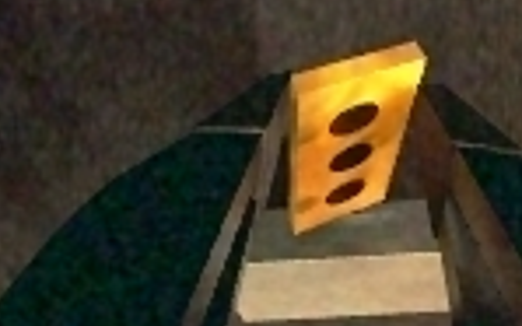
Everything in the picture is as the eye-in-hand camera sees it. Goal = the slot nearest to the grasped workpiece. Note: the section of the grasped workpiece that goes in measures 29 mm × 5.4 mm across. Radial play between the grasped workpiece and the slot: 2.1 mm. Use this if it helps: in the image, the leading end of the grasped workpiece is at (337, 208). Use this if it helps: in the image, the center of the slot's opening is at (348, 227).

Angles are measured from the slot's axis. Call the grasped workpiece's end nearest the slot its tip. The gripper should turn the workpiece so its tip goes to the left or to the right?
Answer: So the tip goes to the right.
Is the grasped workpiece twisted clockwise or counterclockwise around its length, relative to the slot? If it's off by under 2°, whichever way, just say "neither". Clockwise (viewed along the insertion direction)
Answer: Counterclockwise
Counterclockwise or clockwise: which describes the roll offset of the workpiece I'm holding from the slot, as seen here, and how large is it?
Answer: Counterclockwise, 23°.
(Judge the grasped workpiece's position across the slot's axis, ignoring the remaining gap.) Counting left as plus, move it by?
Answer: -2.1 mm
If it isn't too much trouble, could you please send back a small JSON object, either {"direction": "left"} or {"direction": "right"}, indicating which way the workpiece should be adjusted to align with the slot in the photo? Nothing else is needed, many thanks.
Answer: {"direction": "right"}
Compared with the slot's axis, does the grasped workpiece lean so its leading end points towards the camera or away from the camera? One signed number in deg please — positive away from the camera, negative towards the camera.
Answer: 6
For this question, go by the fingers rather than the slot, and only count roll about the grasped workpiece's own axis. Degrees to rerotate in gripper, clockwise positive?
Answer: +26°
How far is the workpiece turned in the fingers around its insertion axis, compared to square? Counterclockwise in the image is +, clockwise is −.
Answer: 26°
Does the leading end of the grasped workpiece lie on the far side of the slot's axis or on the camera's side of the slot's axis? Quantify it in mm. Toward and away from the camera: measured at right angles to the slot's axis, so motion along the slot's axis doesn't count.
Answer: Camera's side, 5.0 mm
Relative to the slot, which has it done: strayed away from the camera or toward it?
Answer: toward
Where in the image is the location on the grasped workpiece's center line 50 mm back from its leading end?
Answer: (352, 118)
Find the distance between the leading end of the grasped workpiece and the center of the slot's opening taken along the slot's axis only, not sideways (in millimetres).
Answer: 23.6 mm
